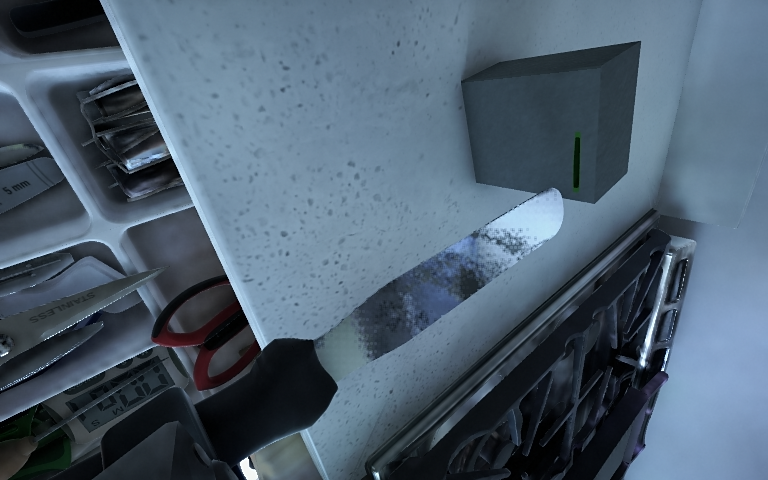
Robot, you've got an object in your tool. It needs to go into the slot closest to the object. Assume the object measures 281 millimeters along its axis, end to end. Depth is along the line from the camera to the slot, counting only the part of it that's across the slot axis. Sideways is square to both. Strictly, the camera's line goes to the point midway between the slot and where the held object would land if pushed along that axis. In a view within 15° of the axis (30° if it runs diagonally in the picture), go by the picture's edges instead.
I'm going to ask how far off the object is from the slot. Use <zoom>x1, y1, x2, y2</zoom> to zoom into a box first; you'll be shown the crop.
<zoom>370, 100, 660, 390</zoom>
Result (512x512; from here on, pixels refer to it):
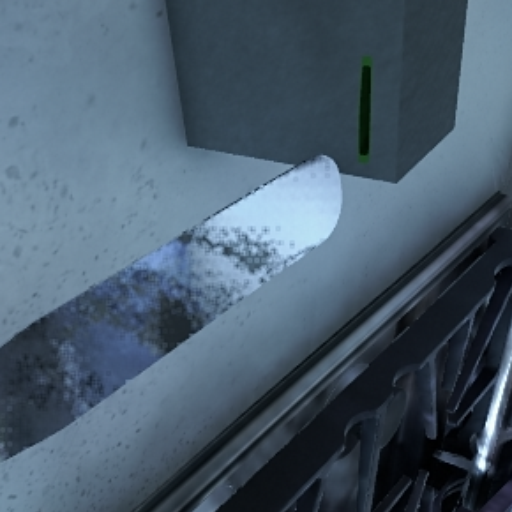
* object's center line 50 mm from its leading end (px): (230, 258)
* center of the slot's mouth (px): (364, 112)
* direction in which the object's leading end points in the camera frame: [0.81, -0.43, 0.39]
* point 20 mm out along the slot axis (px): (330, 140)
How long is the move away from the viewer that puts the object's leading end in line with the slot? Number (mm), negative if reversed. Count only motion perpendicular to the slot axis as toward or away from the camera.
-8
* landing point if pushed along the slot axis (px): (376, 154)
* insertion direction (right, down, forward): [0.75, -0.52, 0.41]
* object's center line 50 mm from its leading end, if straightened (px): (241, 273)
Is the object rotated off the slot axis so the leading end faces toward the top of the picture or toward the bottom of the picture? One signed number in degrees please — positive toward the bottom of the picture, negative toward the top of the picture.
5.8
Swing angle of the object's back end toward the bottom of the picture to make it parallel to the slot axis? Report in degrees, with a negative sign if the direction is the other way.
5.8
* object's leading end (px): (339, 186)
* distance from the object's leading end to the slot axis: 15 mm
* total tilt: 5.8°
